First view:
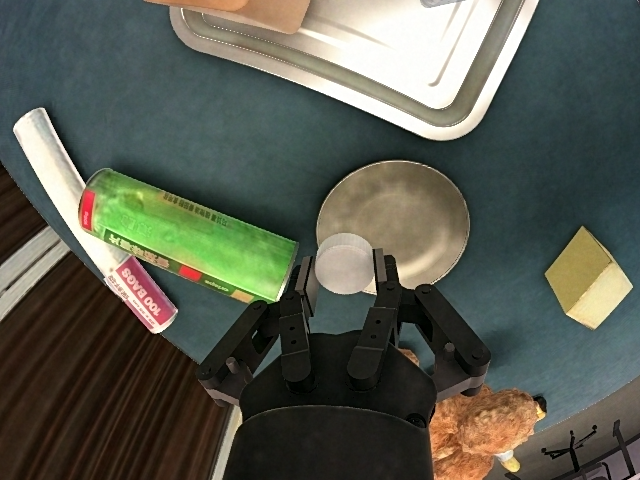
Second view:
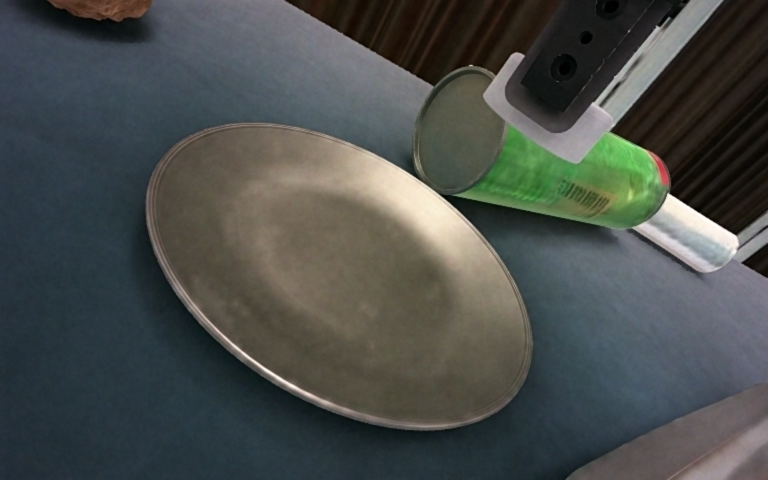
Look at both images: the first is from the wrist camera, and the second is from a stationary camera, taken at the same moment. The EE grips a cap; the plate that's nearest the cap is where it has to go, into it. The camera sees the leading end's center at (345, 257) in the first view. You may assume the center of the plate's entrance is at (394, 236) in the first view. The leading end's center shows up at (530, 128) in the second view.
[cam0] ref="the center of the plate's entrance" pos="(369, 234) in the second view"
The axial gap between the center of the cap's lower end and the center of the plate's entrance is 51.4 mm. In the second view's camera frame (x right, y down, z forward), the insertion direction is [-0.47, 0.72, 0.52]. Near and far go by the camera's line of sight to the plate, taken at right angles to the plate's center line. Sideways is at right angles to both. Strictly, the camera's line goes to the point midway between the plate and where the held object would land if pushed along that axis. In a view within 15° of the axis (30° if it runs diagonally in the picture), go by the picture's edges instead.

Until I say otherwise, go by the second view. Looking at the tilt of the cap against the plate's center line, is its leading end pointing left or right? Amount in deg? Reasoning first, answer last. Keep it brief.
Leading end at (530, 128)
10 mm back along its center line: (550, 102)
If it were straight, that would be at (550, 102)
The difference has a component of 0.6 px right
At about 3.04 px/mm, that's 0.6 / 3.04 = 0.2 mm
Its rear end leans asin(0.2 / 10) = 1° that way, so its leading end points left
Answer: 1° left
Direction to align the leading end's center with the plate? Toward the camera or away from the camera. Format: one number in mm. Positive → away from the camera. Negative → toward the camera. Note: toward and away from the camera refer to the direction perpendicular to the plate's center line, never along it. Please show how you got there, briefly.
The second view: leading end at (530, 128), plate at (369, 234)
The first view: leading end at (345, 257), plate at (394, 236)
Let g be the gap along the axis, d the offset away from the second view's camera, and s the offset to the right in the second view
s ≈ 24.4 mm
In the second view it looks 60.2 mm out along the axis: 0.85 g + 0.52 d - 0.05 s = 60.2
In the first view it looks -35.6 mm across the axis (right is positive): -1.0 d - 0.07 s = -35.6
Solving: g = 51.5 mm, d = 33.9 mm
Answer: -33.9
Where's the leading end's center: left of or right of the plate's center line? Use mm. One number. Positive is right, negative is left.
24.4
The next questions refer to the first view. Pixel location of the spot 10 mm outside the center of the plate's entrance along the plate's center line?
(395, 242)
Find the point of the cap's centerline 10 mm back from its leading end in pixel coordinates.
(344, 266)
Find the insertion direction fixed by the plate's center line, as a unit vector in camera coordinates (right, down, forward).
[0.10, -0.52, 0.85]
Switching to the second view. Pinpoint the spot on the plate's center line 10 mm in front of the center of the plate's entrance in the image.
(383, 212)
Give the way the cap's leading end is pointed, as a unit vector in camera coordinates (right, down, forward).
[-0.48, 0.71, 0.52]
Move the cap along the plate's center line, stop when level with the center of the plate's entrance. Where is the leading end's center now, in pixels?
(448, 236)
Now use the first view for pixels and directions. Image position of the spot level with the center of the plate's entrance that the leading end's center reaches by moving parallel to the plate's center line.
(347, 222)
